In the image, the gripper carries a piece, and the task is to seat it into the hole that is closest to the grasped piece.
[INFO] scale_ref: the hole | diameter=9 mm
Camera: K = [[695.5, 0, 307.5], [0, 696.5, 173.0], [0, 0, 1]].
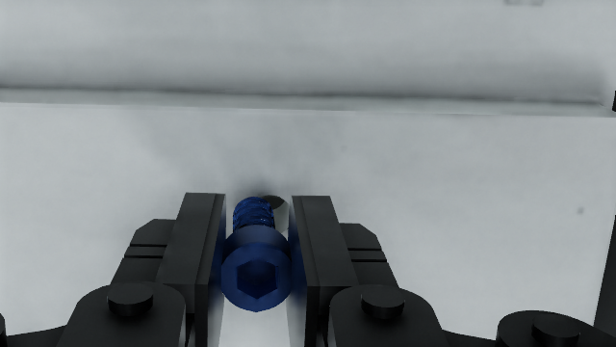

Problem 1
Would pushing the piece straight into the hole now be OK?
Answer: Not yet. Move the piece 3.4 mm to the right and 1.6 mm further from the camera. Then guide it straight in.

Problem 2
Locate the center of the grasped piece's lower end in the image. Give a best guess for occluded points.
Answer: x=253, y=214

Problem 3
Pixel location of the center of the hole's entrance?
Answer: x=269, y=216

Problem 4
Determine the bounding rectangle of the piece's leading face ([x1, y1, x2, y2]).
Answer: [232, 195, 273, 233]

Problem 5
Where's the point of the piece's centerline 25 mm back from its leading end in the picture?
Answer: x=256, y=269

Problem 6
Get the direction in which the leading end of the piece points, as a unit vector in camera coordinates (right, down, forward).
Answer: [-0.10, -0.32, 0.94]

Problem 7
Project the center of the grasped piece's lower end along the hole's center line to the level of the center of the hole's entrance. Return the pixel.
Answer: x=253, y=210

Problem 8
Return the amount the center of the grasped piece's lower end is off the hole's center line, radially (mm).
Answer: 3.7 mm
